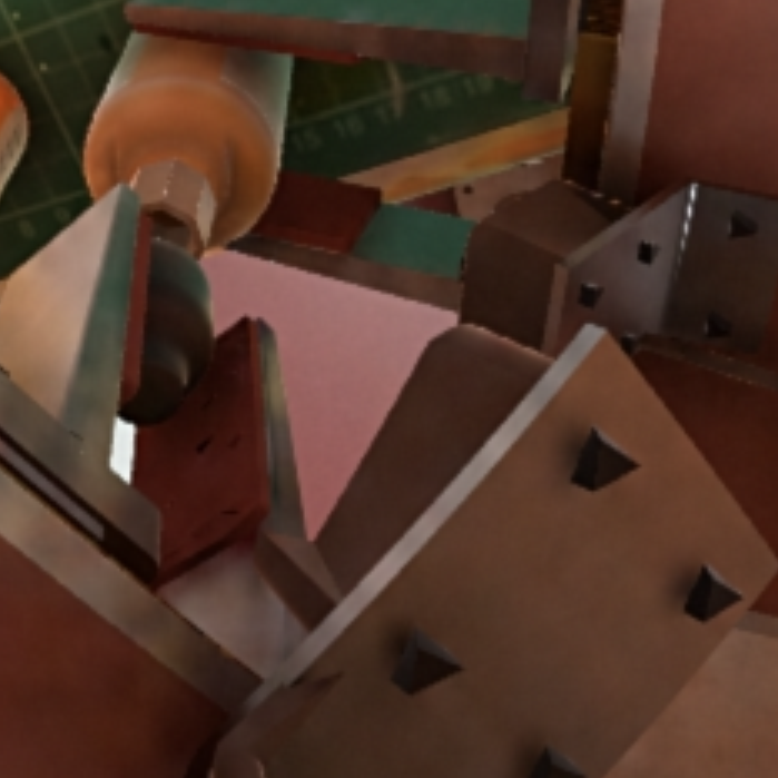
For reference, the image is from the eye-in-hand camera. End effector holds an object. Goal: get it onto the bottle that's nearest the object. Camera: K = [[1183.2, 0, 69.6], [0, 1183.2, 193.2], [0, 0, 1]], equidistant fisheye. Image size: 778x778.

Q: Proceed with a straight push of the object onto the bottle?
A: Not yet. Tilt the object's tail end 7 degrees left and 10 degrees to the far side, pivoting on its leading end. Then slide it straight on.

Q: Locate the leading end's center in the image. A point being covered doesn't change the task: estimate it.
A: (143, 297)

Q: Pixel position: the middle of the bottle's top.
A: (157, 243)

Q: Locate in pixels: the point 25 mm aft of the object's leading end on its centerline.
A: (144, 385)

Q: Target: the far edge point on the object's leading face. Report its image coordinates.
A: (128, 355)

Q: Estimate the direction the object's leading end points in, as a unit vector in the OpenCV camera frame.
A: [0.05, -0.36, 0.93]

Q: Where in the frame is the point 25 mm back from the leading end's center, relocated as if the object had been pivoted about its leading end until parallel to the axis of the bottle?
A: (111, 406)

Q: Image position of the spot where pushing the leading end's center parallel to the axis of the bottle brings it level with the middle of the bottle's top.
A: (159, 241)
